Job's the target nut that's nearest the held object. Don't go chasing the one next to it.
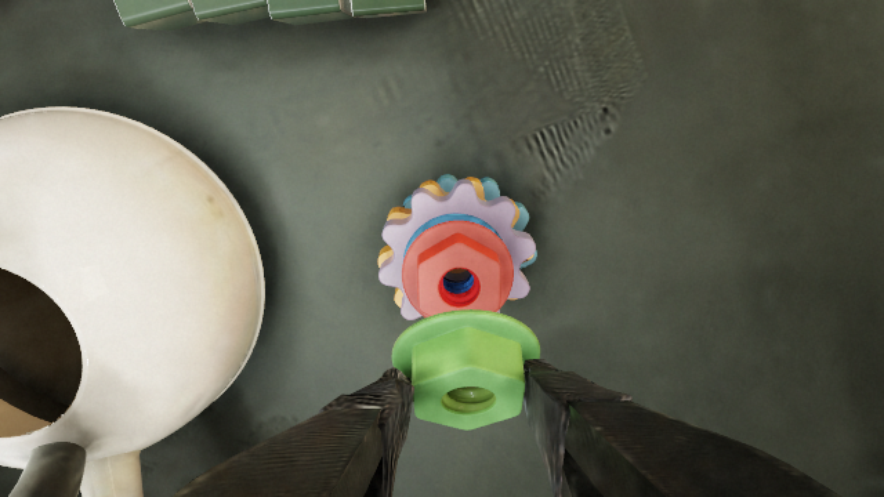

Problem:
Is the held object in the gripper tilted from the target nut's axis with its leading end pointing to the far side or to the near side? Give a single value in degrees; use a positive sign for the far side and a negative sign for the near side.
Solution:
-30

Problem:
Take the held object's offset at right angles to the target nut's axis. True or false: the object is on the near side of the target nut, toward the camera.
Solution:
False
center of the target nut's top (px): (459, 287)
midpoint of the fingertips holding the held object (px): (467, 377)
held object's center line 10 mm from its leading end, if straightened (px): (467, 372)
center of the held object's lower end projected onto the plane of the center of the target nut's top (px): (459, 293)
